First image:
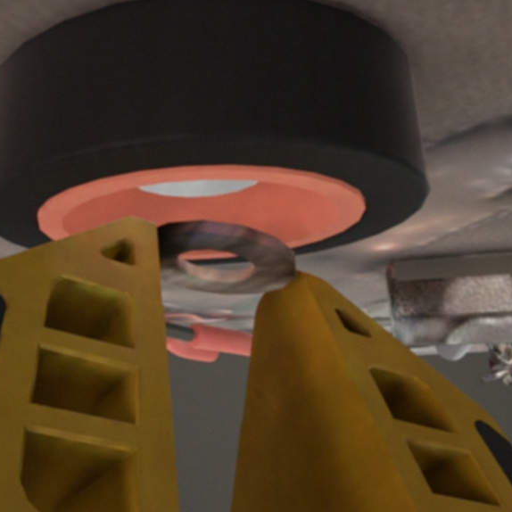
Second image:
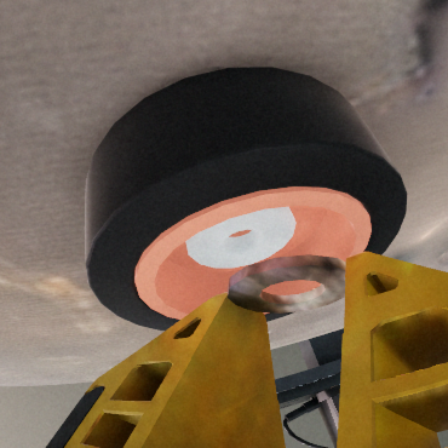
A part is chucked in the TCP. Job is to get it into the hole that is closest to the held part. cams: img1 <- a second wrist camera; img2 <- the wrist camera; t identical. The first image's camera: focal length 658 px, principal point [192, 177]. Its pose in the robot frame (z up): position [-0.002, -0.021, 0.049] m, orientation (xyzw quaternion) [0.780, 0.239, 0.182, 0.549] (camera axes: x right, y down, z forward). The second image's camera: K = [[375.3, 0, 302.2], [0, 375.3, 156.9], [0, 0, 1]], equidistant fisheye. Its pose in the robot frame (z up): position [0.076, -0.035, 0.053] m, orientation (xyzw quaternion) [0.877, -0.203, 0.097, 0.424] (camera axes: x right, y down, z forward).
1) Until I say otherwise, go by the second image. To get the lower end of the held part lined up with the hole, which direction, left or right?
Left
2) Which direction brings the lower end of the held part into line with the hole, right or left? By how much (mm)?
Left, 5.6 mm
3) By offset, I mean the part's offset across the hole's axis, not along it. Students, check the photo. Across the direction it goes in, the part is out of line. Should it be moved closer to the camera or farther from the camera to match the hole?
Closer
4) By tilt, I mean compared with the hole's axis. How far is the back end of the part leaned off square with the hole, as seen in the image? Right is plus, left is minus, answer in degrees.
-13.4°
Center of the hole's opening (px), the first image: [197, 224]
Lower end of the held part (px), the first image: [216, 255]
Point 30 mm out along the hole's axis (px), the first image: [202, 422]
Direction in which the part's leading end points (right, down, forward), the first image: [0.13, -0.86, 0.49]
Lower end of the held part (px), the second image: [291, 283]
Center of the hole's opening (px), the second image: [259, 273]
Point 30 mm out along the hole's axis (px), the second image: [310, 413]
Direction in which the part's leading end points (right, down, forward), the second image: [-0.12, -0.75, 0.65]
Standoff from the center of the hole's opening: 4.1 mm
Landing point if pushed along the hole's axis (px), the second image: [285, 266]
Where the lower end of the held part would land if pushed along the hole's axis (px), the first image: [215, 231]
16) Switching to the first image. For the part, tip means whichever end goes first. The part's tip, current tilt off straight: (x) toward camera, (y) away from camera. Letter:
y
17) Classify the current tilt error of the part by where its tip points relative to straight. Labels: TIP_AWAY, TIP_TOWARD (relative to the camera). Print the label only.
TIP_AWAY
